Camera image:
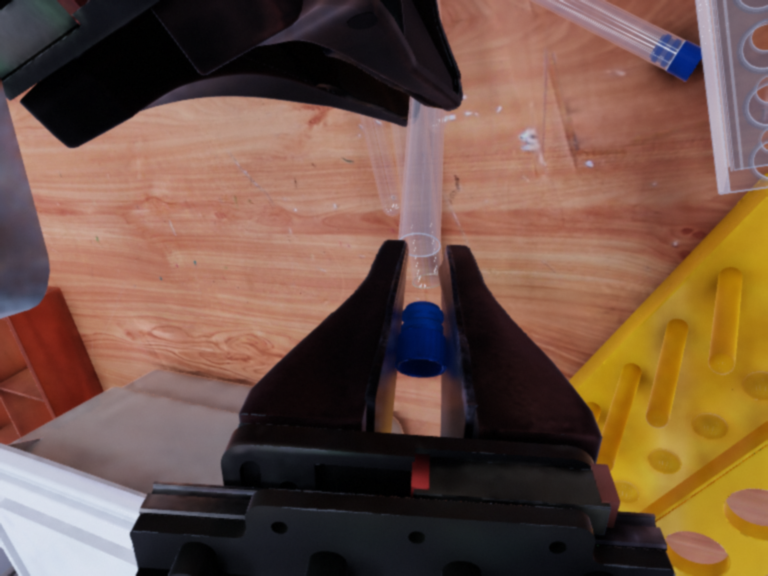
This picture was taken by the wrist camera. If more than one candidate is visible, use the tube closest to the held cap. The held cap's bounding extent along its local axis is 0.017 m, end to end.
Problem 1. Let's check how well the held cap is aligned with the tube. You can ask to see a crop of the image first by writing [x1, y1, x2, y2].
[330, 200, 530, 400]
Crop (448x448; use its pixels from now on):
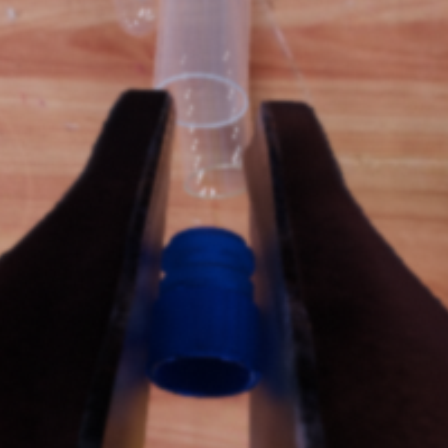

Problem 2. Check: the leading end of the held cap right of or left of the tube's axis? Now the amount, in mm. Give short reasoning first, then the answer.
Leading end at [208, 245], tube at [199, 102]
Gap along the axis ≈ 20.1 mm
Pushed straight in, it lands at [215, 102]
Its miss has a component of 15.7 px right
Scale that way ≈ 8.01 px/mm
Offset = 15.7 / 8.01 = 2.0 mm
Answer: Right, 2.0 mm
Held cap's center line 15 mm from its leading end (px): [203, 363]
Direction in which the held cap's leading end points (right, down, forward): [0.07, -0.87, 0.49]
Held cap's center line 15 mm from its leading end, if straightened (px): [202, 363]
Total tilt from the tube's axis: 1°
